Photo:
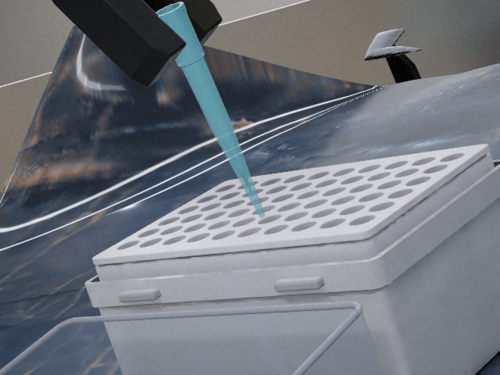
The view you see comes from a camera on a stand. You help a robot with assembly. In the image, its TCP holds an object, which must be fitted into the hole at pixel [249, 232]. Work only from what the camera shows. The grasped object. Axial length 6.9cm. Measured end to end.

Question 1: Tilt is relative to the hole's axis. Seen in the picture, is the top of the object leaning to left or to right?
left
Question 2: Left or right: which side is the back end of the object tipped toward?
Left
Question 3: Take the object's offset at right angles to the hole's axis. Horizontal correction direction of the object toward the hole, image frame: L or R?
L
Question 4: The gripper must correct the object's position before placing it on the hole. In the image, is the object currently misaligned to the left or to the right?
To the right
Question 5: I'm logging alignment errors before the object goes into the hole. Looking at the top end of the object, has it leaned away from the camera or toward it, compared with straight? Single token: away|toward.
toward
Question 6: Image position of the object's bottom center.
(262, 217)
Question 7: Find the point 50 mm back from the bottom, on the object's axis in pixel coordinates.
(196, 69)
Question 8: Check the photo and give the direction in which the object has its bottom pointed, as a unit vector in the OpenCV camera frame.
[0.39, 0.85, 0.35]
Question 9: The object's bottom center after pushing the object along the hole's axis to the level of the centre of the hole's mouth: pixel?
(266, 227)
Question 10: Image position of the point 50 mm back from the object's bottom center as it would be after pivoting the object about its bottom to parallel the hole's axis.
(211, 58)
